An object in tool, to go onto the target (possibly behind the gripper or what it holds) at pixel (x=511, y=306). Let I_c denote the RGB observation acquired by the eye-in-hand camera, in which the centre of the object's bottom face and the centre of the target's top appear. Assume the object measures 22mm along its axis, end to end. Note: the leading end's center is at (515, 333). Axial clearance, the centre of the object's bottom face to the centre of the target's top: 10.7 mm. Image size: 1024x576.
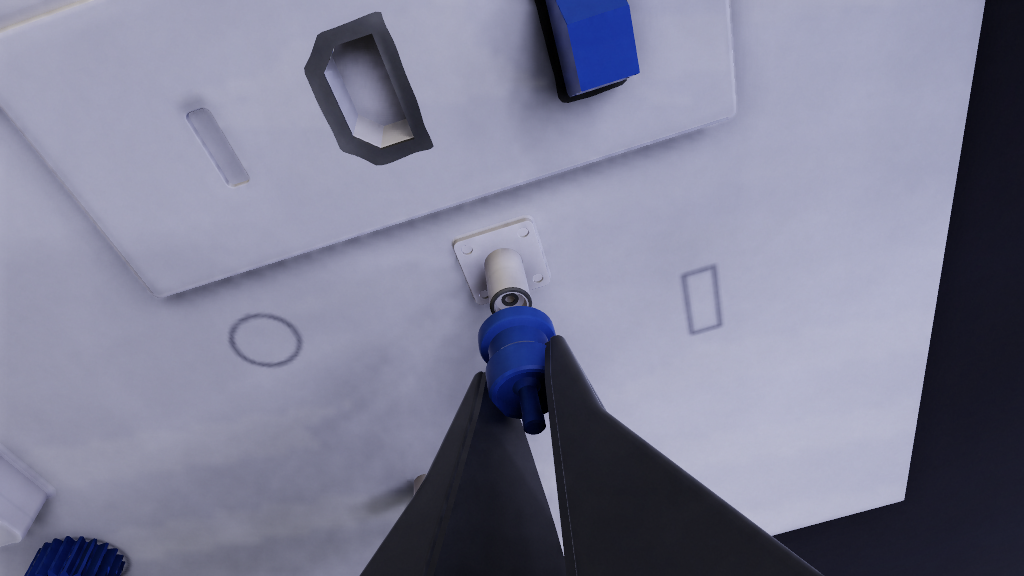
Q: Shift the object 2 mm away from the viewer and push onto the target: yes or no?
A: No. Swing the object's back end 3° toward the viewer, pivoting on its leading end. Then make that move, and slide it straight on.
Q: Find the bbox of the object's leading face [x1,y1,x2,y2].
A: [477, 304, 553, 360]
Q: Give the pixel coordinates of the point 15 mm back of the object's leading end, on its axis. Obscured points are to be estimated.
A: (528, 395)
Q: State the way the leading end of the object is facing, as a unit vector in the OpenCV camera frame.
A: [-0.13, -0.62, 0.78]
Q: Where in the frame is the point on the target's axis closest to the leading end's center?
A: (518, 341)
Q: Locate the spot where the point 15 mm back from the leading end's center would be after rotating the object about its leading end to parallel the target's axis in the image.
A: (526, 392)
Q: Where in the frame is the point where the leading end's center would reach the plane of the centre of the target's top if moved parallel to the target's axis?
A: (509, 298)
